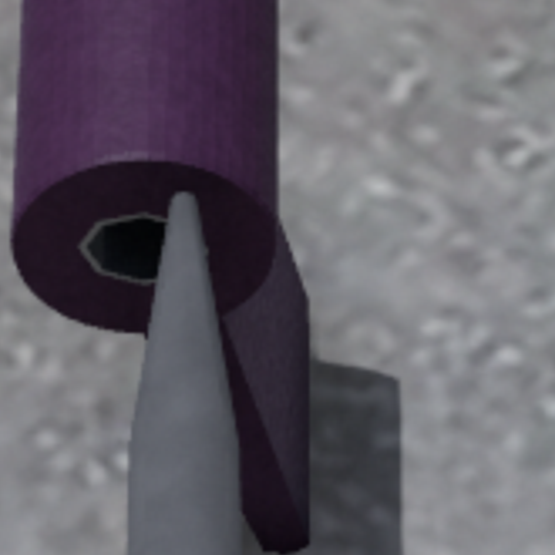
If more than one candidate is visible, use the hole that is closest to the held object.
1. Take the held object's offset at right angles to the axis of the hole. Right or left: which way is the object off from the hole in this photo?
It's off to the right.
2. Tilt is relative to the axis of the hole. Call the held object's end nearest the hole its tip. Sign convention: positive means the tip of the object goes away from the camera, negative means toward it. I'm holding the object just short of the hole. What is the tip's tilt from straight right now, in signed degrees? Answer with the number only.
4
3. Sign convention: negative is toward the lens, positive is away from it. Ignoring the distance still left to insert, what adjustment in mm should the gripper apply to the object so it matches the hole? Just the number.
6.5
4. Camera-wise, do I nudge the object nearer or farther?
farther
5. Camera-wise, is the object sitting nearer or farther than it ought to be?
nearer
